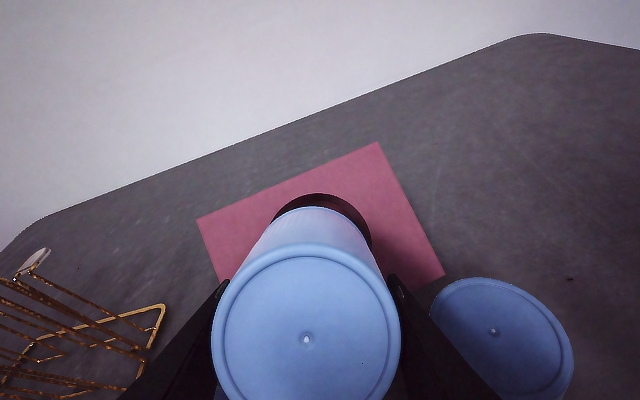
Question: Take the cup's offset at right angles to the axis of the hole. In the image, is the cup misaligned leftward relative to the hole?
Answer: Yes

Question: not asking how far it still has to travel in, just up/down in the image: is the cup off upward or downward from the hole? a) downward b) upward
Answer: a

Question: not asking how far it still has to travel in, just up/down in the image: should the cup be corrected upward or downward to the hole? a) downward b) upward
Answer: b

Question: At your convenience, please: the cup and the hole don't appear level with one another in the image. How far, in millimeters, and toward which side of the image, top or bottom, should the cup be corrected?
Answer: Toward the top, 12.8 mm

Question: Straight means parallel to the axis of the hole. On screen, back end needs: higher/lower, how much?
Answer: Higher, 6°
